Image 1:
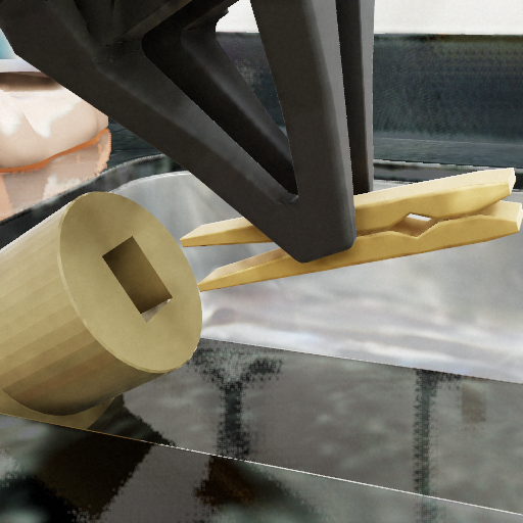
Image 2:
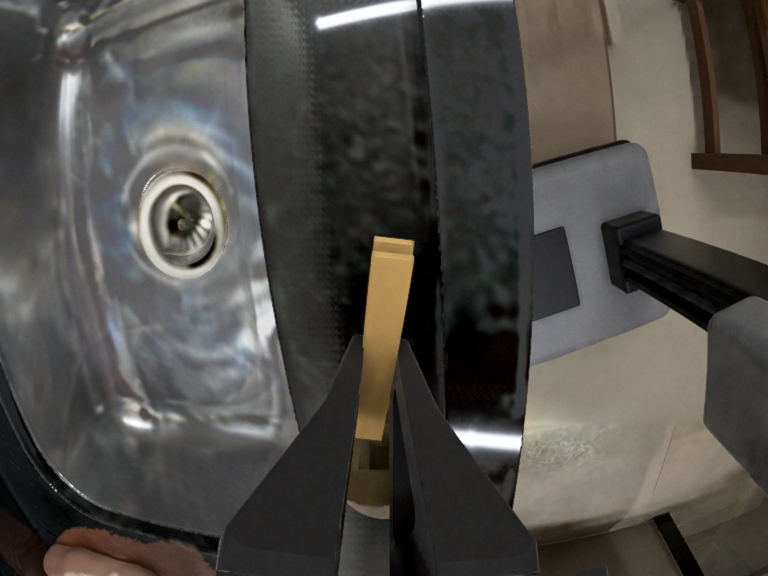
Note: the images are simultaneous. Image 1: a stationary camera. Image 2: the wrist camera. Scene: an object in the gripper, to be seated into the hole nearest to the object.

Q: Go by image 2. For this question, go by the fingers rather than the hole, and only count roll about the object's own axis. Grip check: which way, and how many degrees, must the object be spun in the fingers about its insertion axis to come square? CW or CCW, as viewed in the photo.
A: CCW 3°

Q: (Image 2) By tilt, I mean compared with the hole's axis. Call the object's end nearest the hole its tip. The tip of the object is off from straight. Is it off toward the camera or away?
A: toward

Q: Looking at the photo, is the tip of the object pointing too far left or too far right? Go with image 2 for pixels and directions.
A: It's pointing too far left.

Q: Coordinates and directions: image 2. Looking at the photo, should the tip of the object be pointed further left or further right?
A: It should be pointed further right.

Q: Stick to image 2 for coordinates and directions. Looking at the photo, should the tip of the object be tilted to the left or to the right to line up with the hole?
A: To the right.

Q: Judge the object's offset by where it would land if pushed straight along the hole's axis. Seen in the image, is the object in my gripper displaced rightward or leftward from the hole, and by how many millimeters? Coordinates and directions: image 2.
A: Leftward, 0.7 mm

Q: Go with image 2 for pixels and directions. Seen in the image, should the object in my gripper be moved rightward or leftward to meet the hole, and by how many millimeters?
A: Rightward, 0.7 mm

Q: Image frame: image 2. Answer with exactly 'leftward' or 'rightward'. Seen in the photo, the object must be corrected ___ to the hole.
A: rightward

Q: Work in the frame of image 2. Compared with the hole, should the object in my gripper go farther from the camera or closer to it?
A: It should go closer to the camera.

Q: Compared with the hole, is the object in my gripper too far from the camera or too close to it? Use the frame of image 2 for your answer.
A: It's too far from the camera.

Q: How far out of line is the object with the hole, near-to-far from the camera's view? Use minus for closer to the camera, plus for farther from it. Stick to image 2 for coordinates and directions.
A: +4.1 mm
